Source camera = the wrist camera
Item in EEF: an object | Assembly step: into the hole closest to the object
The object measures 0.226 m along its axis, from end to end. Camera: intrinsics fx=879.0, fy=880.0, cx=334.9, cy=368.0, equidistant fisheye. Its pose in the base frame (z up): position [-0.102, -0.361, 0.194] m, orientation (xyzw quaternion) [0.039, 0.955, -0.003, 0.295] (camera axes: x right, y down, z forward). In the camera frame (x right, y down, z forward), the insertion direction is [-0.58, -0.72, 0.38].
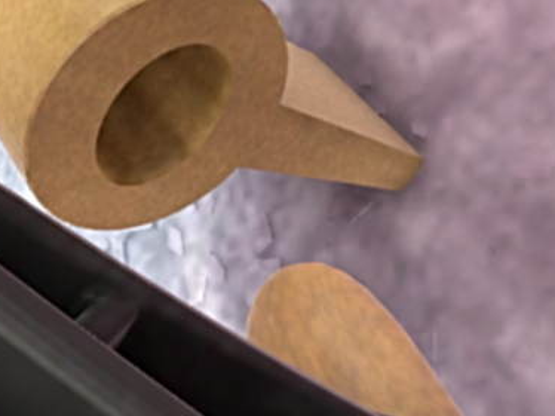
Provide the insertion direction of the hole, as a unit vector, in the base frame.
[0.64, -0.77, 0.00]
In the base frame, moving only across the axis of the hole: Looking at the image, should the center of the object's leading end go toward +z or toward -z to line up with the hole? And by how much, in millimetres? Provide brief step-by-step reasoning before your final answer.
Move to the right ≈ 3.2 mm, along [-0.70, -0.58, -0.43]
Move further from the camera ≈ -23.2 mm, along [0.33, 0.27, -0.90]
z: 3.2 × -0.43 + -23.2 × -0.9 = 19.5 mm
Final answer: 19.5 mm +z
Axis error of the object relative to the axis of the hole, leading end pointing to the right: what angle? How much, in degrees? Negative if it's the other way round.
6
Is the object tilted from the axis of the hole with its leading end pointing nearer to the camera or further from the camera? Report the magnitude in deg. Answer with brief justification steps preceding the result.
If it were straight, the object would be seen about 61° from end-on
It's seen about 50° from end-on
Its rear end leans 61 - 50 = 11° nearer to the camera, so its leading end points further from the camera
Final answer: 11° further
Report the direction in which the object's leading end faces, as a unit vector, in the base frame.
[0.61, -0.76, -0.21]
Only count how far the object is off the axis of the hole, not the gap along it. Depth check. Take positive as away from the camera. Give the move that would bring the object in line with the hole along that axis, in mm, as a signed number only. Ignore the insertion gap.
-23.2
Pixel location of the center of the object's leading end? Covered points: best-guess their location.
x=278, y=282
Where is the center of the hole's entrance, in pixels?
x=164, y=117
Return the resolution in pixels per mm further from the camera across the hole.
3.7
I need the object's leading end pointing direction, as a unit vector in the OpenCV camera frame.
[-0.44, -0.72, 0.54]
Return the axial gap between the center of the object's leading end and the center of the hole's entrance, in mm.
28.1
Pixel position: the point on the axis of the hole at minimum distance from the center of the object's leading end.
x=248, y=216
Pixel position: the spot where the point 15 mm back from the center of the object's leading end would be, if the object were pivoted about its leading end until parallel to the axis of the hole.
x=325, y=339
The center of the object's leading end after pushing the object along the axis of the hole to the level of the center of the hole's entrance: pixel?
x=201, y=187
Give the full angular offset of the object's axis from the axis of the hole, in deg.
12
